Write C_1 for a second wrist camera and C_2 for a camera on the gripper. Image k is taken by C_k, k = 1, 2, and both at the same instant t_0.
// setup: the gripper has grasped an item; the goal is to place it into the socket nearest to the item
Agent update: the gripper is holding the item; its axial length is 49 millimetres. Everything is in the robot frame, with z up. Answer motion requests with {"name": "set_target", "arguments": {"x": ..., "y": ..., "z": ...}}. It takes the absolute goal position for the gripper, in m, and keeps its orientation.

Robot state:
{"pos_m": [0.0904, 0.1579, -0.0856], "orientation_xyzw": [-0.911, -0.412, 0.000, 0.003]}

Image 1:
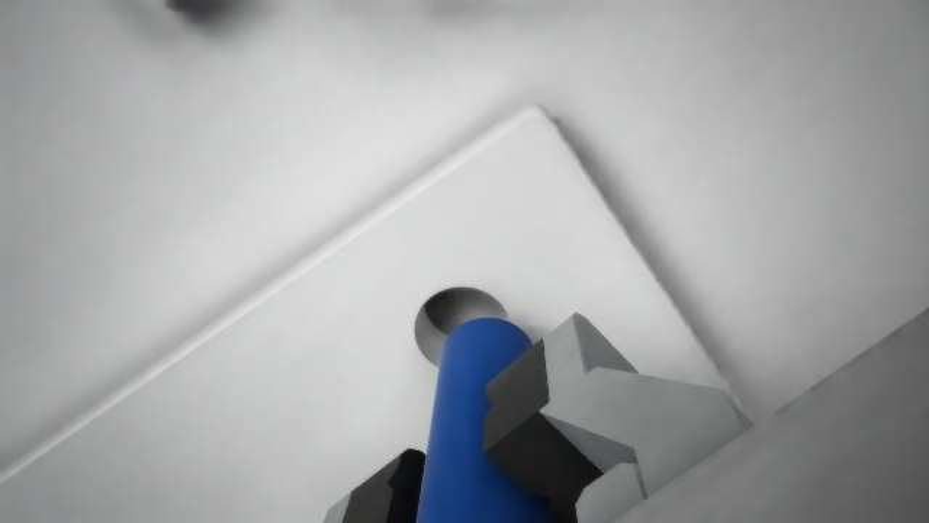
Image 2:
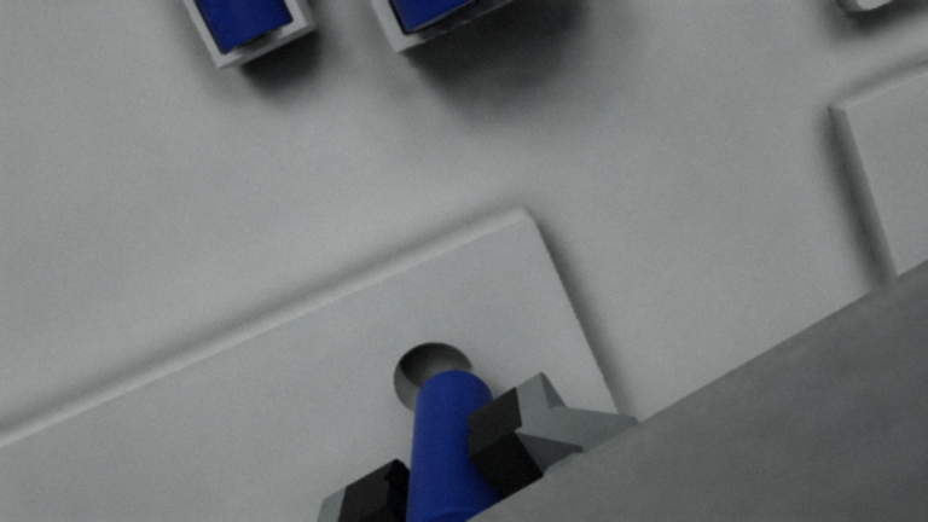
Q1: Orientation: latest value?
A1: [-0.911, -0.412, 0.000, 0.003]
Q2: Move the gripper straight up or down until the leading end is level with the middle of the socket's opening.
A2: {"name": "set_target", "arguments": {"x": 0.0904, "y": 0.1579, "z": -0.0919}}
